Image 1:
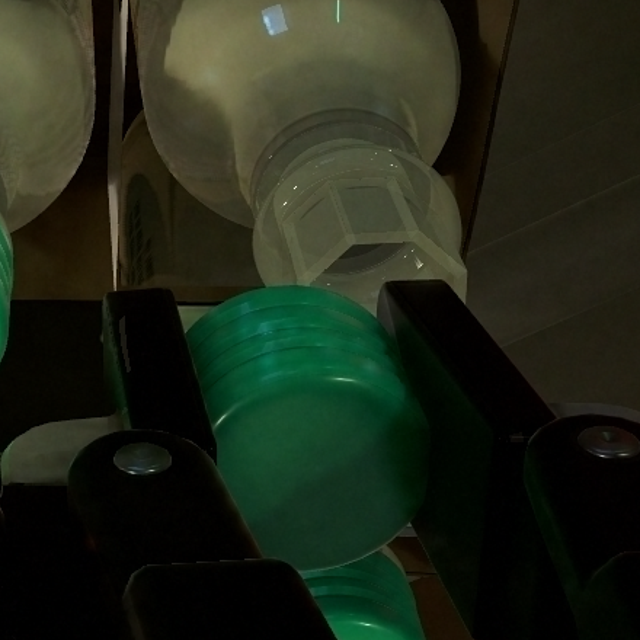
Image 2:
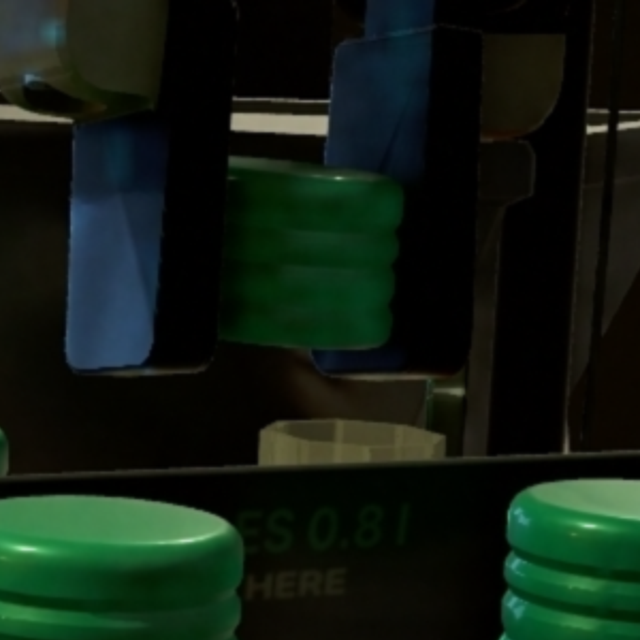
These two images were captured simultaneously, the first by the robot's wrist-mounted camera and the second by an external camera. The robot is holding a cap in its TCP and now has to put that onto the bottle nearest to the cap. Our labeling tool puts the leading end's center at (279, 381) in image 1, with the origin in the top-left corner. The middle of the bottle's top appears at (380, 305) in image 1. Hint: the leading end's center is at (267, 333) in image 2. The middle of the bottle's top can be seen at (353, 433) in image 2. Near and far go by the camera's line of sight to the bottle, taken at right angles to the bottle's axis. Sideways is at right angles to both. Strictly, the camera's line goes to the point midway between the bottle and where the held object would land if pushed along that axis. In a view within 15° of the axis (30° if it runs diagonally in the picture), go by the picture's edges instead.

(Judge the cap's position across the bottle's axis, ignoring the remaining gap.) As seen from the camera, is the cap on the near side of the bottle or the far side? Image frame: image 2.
near
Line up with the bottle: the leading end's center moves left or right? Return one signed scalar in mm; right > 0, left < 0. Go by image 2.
9.7
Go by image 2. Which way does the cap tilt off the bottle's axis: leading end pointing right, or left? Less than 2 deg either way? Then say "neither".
left
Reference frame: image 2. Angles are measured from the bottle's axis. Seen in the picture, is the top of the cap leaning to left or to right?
right
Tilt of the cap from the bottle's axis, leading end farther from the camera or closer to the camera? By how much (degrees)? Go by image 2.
1 deg closer
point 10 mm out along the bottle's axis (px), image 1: (398, 351)
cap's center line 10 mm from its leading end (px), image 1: (296, 435)
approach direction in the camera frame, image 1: [0.06, -0.44, 0.89]
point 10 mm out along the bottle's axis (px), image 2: (358, 341)
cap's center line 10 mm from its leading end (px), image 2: (277, 238)
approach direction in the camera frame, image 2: [-0.05, 0.99, 0.16]
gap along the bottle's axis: 11.4 mm
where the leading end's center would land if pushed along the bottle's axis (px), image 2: (261, 440)
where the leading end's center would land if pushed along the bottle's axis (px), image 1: (266, 328)
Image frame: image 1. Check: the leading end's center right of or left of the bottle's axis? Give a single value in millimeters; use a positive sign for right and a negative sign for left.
-13.1
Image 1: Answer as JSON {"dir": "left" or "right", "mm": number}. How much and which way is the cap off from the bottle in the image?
{"dir": "left", "mm": 13.1}
